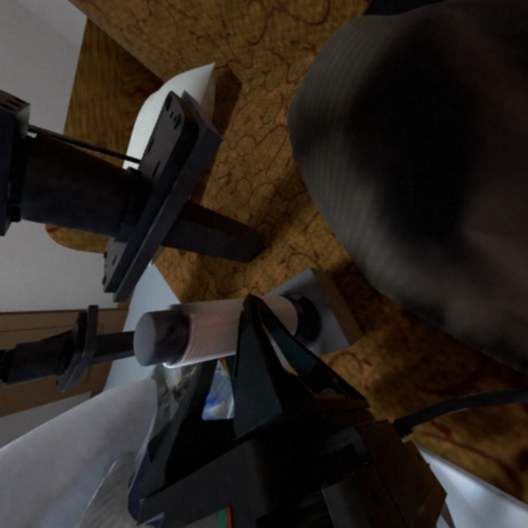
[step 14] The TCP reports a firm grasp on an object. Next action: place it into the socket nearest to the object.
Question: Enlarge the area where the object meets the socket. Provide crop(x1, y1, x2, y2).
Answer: crop(90, 140, 380, 430)
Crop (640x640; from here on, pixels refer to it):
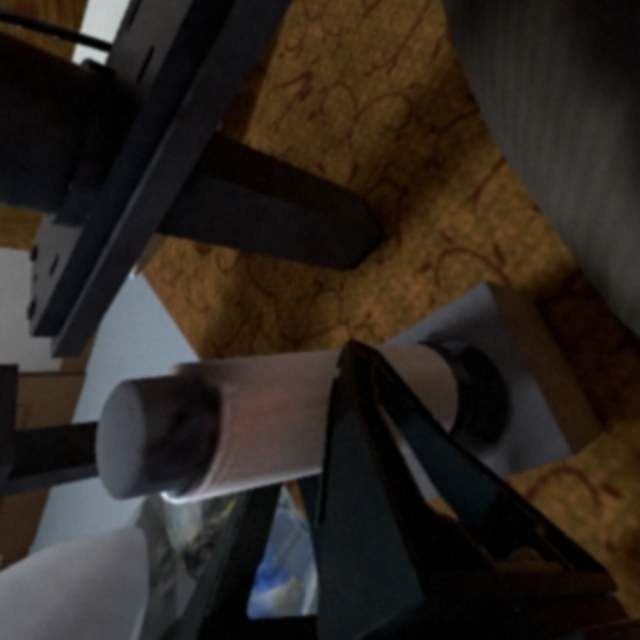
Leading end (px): [424, 392]
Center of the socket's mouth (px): [454, 398]
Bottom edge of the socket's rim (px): [467, 458]
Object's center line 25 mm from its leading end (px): [394, 397]
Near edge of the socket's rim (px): [506, 389]
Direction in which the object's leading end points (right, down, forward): [0.57, 0.16, 0.80]
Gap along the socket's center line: 2.1 mm
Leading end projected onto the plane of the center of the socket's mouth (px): [426, 392]
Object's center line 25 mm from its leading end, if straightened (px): [390, 398]
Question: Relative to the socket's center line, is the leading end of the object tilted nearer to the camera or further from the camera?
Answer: Further
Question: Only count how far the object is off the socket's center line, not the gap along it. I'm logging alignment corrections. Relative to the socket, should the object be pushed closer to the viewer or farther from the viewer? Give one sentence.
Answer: It should be pushed closer to the viewer.
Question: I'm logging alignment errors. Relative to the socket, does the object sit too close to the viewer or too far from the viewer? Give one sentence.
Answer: It sits too far from the viewer.
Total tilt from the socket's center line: 5°
